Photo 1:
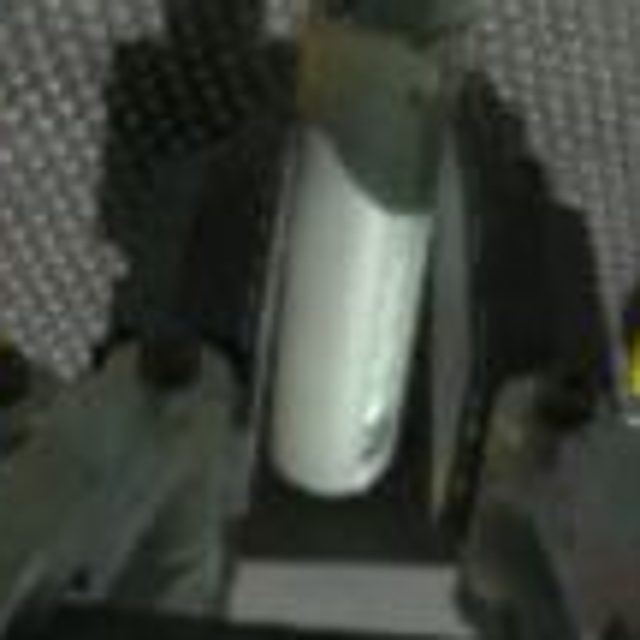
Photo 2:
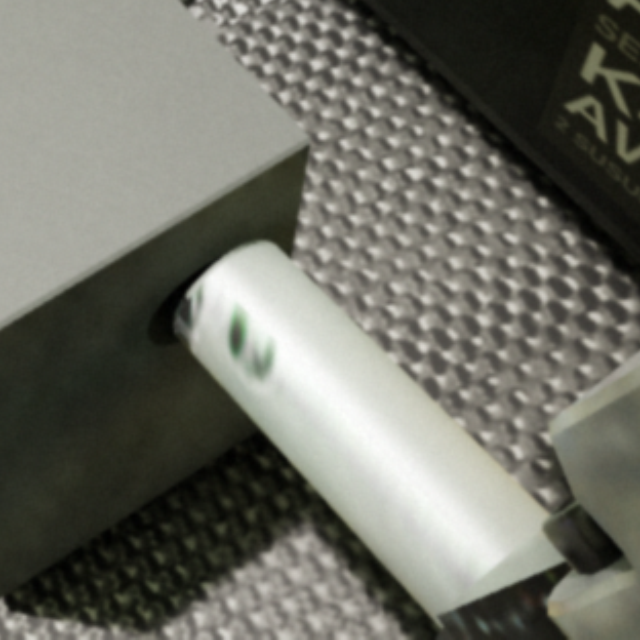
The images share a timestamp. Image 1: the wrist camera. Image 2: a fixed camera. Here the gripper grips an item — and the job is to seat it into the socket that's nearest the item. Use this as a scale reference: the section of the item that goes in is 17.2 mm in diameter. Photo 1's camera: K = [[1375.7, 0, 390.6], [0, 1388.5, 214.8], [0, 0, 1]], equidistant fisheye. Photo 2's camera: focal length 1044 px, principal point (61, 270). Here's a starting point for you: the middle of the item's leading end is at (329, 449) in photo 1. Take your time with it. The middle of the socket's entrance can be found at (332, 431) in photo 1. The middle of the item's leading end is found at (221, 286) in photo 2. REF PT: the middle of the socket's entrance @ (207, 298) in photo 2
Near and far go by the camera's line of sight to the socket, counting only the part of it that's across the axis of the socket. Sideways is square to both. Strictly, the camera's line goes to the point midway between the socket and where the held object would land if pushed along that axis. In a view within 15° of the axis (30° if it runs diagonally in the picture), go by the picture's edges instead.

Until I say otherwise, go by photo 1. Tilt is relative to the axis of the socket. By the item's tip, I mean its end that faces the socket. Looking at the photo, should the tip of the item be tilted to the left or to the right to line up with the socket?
To the left.
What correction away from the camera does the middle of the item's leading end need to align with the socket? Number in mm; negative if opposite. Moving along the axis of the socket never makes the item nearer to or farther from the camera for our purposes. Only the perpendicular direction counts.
+5.0
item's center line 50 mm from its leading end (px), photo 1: (367, 163)
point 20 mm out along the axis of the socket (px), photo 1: (358, 333)
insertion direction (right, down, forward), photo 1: [-0.21, 0.76, 0.62]
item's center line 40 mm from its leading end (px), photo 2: (456, 530)
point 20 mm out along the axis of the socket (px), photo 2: (300, 415)
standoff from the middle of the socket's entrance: 1.6 mm
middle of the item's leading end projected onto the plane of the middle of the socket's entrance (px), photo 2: (213, 277)
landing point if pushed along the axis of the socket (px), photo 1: (328, 456)
